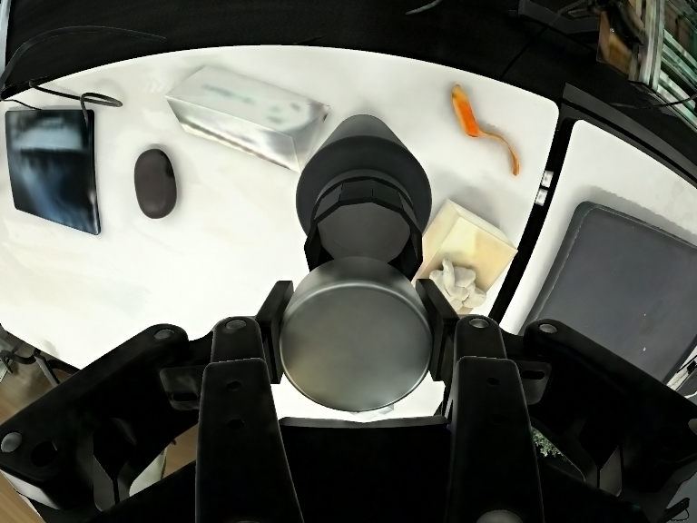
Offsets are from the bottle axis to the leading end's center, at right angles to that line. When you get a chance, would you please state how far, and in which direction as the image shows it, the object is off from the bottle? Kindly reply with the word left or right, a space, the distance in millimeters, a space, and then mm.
left 3 mm
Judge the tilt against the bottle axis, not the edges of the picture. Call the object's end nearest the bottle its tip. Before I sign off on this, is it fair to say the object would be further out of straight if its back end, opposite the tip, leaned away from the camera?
No
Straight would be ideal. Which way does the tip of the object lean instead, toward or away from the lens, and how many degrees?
Away from the lens, 14°
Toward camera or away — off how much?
22 mm away from the camera.
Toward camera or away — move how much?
22 mm toward the camera.
